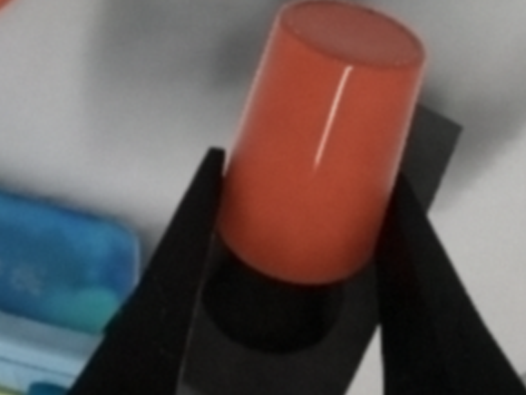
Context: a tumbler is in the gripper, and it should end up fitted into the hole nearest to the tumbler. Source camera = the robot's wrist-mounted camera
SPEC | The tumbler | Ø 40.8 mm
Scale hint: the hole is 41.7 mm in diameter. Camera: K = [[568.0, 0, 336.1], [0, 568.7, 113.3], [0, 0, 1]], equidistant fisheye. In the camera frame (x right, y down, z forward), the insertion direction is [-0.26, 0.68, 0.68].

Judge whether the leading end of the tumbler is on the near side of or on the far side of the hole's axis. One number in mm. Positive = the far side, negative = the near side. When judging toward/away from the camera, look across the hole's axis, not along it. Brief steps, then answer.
Leading end at [296, 220], hole at [272, 285]
Gap along the axis ≈ 27.1 mm
Pushed straight in, it lands at [277, 271]
Its miss has a component of 14.4 px to the far side
Scale that way ≈ 3.03 px/mm
Offset = 14.4 / 3.03 = 4.8 mm
So: 4.8

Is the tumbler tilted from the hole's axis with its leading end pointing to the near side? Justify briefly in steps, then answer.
If it were straight, the tumbler would be seen about 35° from end-on
It's seen about 47° from end-on
Its back end leans 47 - 35 = 12° to the far side, so its leading end points to the near side
So: Yes
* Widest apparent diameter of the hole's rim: 148 px
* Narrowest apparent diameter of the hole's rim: 127 px
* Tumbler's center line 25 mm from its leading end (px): [320, 141]
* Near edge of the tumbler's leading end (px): [273, 278]
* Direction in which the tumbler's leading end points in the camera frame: [-0.25, 0.81, 0.52]
